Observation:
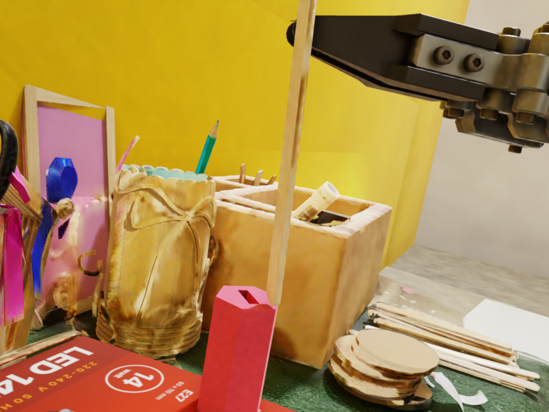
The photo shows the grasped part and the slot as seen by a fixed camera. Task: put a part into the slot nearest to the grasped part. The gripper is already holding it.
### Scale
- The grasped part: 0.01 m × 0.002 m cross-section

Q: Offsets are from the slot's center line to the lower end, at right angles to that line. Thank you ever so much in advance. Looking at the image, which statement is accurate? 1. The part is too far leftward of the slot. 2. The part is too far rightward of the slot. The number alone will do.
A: 2
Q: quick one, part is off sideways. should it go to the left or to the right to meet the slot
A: to the left
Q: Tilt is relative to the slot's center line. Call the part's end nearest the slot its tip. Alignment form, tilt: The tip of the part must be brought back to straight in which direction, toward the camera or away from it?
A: The tip must be brought back 4.6° toward the camera.
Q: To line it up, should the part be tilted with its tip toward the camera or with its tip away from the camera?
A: Tilt it 4.6° with its tip toward the camera.
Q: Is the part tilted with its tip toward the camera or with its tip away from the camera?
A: It's tilted 4.6° with its tip away from the camera.
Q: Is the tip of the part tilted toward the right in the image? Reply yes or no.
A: yes
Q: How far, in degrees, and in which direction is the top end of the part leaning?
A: 3.5° to the left
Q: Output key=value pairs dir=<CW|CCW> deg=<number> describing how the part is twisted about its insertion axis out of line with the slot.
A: dir=CW deg=6.8
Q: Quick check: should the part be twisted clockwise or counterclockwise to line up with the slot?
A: counterclockwise
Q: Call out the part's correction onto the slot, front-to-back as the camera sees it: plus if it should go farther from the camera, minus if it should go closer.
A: +5.9 mm
